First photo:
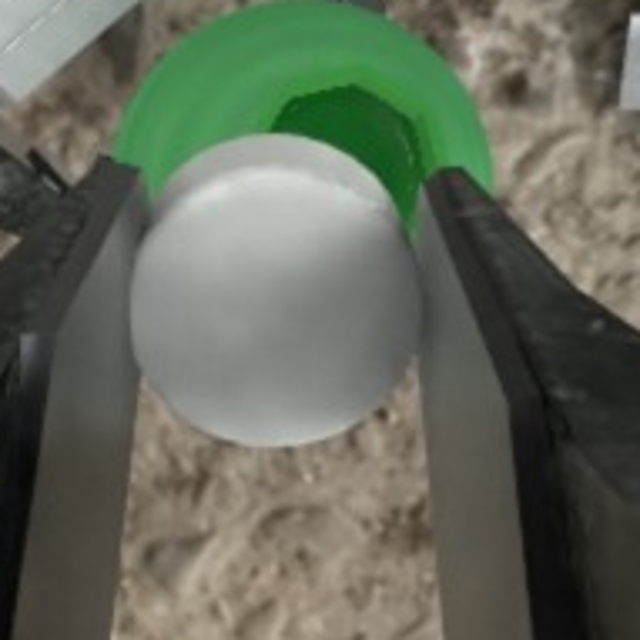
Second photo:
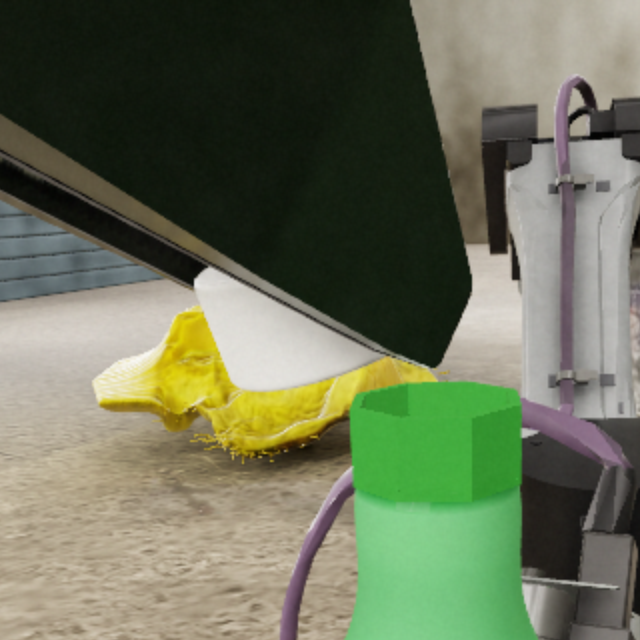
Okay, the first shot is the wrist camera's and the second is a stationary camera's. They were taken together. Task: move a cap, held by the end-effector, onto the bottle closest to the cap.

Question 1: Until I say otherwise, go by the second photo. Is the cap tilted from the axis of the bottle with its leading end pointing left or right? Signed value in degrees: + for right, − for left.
15.0
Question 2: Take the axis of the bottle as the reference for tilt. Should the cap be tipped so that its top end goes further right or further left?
right
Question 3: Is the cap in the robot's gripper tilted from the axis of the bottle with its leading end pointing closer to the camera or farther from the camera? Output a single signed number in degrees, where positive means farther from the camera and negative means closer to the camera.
7.5
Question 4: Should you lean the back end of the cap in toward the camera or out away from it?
away
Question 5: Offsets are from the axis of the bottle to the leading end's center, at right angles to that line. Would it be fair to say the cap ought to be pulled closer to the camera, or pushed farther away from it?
pulled
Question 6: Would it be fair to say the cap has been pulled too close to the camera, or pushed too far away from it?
pushed
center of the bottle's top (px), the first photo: [347, 167]
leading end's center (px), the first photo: [272, 264]
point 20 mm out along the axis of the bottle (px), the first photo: [363, 159]
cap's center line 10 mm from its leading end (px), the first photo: [273, 295]
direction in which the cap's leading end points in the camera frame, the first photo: [-0.01, -0.27, 0.96]
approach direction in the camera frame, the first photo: [-0.03, 0.02, 1.00]
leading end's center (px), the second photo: [333, 346]
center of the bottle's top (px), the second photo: [435, 398]
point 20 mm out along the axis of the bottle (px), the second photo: [431, 250]
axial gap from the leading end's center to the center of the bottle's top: 7 mm
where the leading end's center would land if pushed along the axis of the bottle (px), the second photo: [336, 398]
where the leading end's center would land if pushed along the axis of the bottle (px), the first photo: [270, 262]
